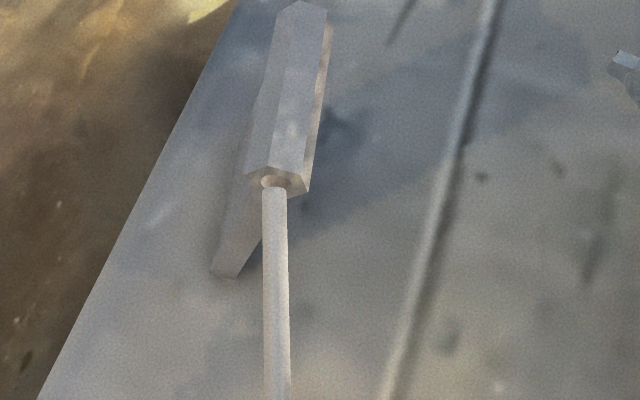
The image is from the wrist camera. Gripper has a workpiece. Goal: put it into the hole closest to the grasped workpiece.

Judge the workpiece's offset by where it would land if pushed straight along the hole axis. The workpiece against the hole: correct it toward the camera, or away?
away

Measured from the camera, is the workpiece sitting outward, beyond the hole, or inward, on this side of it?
Inward

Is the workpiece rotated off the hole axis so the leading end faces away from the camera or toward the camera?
Toward

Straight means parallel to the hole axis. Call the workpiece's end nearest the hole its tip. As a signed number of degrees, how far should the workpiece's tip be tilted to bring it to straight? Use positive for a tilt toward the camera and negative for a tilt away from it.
-8°

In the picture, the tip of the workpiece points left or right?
left
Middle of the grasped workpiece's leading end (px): (274, 189)
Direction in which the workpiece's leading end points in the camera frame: [-0.04, -0.94, 0.34]
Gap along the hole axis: 7.7 mm
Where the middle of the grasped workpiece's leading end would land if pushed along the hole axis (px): (280, 154)
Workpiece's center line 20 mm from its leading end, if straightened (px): (255, 292)
